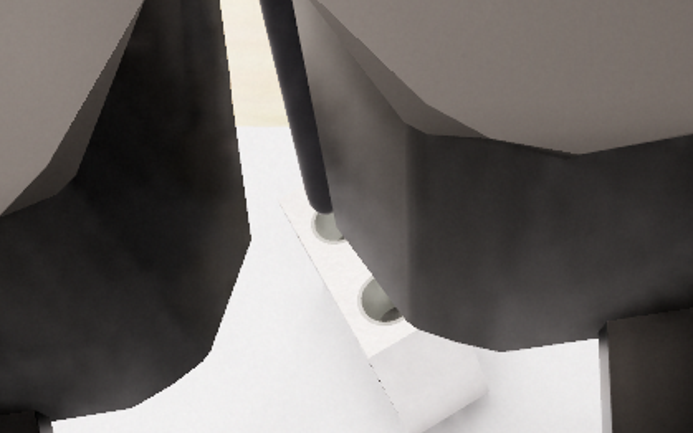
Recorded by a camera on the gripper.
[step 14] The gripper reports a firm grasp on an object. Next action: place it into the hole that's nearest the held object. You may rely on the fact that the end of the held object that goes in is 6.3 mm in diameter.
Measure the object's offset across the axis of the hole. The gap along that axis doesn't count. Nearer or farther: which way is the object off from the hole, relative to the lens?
Farther
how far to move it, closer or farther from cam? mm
closer, 4.8 mm
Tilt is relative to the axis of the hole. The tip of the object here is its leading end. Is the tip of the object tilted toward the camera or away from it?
away
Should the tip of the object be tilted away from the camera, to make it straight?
No
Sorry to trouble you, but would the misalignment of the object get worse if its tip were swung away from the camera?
Yes
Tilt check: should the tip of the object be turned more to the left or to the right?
right
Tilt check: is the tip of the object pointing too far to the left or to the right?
left
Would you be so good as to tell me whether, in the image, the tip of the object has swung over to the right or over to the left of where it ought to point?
It has swung 8.8° over to the left.
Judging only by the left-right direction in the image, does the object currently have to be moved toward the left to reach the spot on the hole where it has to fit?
No
